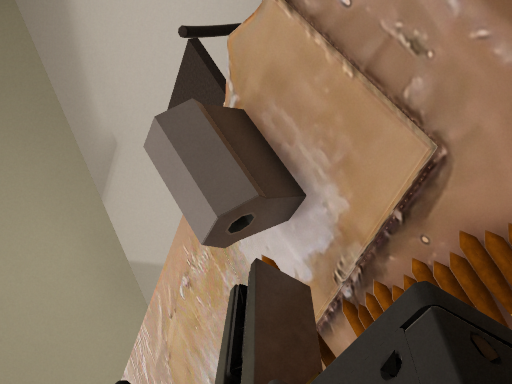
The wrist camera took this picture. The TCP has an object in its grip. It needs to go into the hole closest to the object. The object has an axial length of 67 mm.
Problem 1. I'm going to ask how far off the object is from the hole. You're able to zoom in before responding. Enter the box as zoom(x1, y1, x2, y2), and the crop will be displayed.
zoom(200, 170, 300, 270)
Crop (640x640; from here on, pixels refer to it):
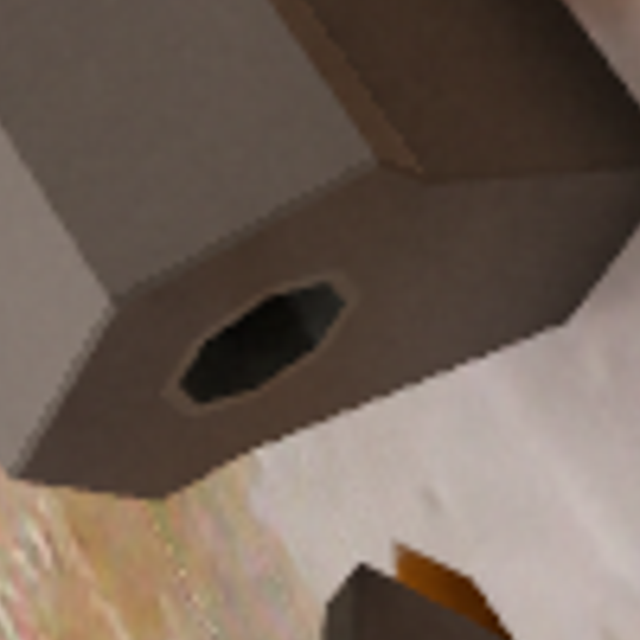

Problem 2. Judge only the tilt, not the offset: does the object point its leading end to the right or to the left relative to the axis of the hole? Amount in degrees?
0 degrees

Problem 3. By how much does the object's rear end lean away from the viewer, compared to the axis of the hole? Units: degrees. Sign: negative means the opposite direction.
6

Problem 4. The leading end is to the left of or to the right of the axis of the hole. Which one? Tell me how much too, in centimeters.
Right, 0.02 cm

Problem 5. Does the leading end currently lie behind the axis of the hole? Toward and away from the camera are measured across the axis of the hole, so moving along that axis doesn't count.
Yes

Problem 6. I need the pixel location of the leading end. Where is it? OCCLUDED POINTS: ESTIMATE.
(393,539)

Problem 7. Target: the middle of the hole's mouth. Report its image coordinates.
(262,344)

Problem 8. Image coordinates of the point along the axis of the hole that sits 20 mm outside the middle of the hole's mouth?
(424,594)

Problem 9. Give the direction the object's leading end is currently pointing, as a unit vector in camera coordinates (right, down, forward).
[-0.53, -0.79, 0.32]

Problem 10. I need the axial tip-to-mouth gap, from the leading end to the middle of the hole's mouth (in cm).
1.48 cm

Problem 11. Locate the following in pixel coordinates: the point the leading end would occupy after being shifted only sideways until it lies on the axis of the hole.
(381,527)

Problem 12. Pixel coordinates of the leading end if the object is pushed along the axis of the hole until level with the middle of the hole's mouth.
(275,358)
